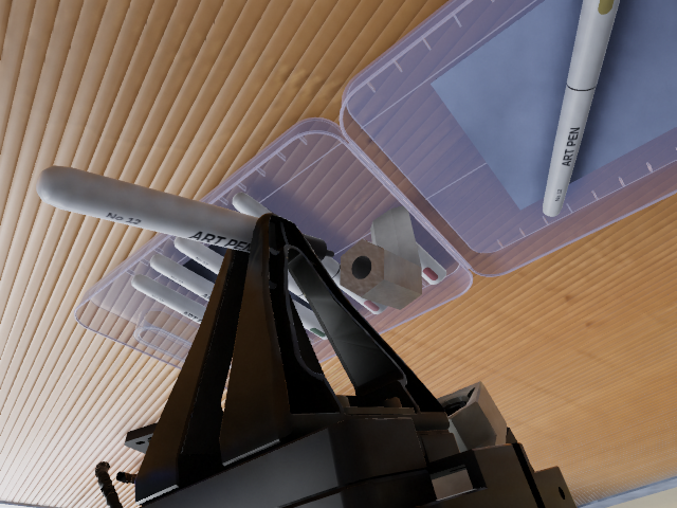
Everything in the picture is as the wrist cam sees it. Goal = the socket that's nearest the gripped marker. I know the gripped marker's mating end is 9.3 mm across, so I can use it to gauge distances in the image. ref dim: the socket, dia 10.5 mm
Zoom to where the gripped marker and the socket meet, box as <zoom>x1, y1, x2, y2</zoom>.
<zoom>300, 220, 410, 330</zoom>
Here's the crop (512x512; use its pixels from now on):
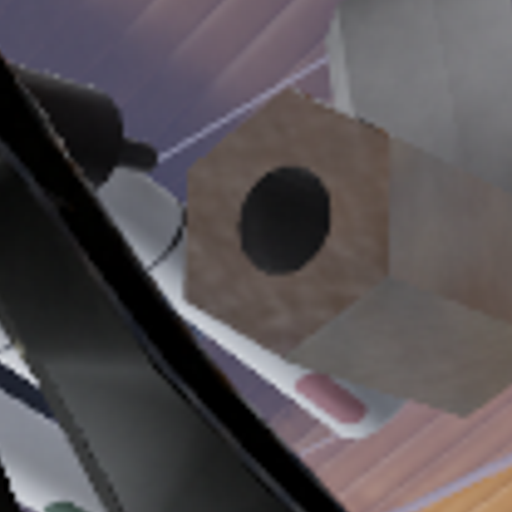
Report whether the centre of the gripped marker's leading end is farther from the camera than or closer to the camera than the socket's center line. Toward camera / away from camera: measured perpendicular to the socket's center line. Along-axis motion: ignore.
Closer
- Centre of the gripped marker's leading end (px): (152, 160)
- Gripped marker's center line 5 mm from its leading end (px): (114, 151)
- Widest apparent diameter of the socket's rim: 111 px
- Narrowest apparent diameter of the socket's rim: 89 px
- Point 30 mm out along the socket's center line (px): (87, 140)
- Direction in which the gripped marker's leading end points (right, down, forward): [0.61, 0.15, 0.78]
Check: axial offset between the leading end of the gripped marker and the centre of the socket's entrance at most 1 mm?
No
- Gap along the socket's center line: 26 mm
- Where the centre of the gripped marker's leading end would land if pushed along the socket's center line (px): (320, 228)
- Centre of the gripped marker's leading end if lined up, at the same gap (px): (115, 151)
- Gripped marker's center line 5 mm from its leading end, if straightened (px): (116, 145)
